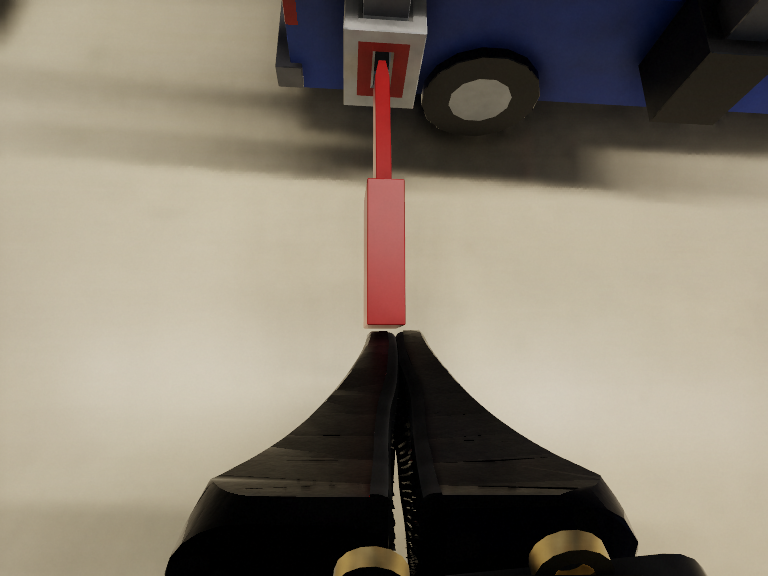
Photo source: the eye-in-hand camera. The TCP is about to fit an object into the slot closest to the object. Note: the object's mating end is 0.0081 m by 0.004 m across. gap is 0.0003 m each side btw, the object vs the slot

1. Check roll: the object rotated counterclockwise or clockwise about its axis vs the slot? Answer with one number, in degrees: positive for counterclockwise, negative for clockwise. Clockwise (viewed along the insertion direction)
0
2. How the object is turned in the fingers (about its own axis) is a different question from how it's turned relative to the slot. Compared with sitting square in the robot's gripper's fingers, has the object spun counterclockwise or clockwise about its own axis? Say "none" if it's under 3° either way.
clockwise
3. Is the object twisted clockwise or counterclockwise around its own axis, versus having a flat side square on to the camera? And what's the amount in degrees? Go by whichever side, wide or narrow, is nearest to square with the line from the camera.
5° clockwise
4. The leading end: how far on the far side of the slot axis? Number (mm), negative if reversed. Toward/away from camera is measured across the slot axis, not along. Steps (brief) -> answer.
Leading end at [381, 65], slot at [381, 71]
Gap along the axis ≈ 3.1 mm
Pushed straight in, it lands at [381, 56]
Its miss has a component of 14.2 px towards the camera
Scale that way ≈ 2.61 px/mm
Offset = 14.2 / 2.61 = 5.4 mm
Answer: -5.4
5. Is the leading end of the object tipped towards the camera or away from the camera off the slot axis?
towards
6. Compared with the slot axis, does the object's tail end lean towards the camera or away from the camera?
away
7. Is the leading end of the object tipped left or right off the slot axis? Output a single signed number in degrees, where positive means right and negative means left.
-1
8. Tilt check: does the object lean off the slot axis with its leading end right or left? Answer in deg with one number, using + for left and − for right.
1
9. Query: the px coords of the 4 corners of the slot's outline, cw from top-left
[374, 52], [392, 54], [388, 87], [371, 86]
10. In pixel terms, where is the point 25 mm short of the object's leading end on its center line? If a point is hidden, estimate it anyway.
[381, 152]
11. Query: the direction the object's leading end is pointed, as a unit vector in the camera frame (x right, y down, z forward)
[0.00, -0.99, 0.13]
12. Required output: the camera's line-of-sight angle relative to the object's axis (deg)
59
